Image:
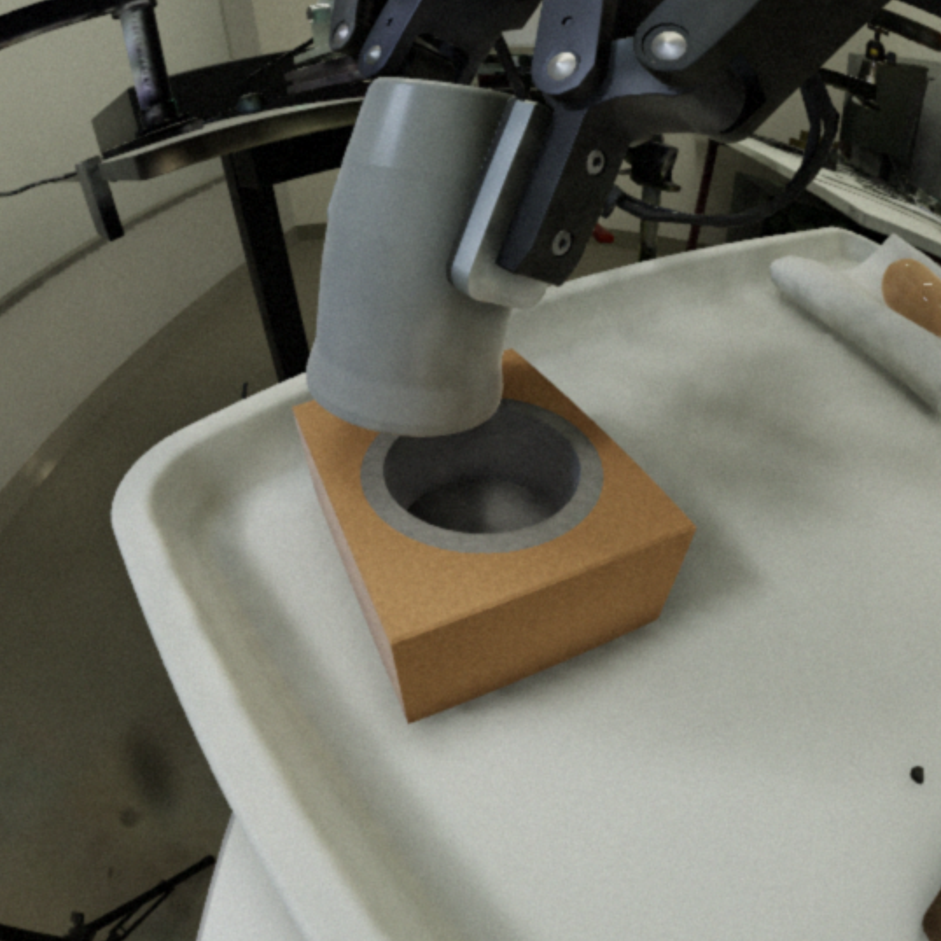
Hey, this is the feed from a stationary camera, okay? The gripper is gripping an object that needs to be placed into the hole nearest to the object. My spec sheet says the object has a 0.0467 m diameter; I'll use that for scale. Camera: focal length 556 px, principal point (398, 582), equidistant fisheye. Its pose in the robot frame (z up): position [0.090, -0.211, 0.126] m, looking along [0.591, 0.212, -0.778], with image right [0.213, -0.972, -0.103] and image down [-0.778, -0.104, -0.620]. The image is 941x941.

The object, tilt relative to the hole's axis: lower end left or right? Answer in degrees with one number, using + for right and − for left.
-12

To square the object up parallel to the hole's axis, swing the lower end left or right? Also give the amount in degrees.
right, 12°

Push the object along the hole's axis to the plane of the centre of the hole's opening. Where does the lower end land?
(409, 432)

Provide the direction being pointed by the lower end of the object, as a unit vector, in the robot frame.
[-0.06, 0.20, -0.98]

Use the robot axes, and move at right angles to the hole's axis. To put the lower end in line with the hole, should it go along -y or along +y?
-y

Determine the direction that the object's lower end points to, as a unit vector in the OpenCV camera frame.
[-0.10, 0.63, 0.77]

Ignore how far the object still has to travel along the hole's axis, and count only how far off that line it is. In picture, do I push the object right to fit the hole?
Yes

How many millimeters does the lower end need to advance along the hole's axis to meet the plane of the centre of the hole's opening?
15.1 mm

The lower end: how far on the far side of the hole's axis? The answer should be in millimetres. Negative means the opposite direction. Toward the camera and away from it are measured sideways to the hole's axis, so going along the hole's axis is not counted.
13.5

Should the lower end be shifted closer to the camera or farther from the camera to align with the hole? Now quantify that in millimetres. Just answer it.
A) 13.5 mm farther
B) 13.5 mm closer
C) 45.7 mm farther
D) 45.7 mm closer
B

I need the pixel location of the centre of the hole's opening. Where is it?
(482, 462)

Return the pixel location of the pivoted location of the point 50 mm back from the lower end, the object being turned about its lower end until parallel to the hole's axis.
(378, 178)

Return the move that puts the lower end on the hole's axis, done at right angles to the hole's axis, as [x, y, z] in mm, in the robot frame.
[-9.9, -19.6, 0.0]

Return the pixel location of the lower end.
(404, 383)

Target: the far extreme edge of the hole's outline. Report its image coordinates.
(474, 407)

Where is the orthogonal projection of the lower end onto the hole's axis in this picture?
(481, 409)

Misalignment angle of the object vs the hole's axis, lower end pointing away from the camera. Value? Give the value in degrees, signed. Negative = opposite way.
-1

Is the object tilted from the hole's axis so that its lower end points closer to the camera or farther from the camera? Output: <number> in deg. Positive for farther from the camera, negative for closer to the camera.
-1

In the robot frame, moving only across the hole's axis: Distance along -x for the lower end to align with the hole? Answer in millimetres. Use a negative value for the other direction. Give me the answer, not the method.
9.9

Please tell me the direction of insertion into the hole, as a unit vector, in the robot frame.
[0.00, 0.00, -1.00]

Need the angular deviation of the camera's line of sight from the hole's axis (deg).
51°

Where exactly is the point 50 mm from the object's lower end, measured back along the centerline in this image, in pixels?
(431, 177)
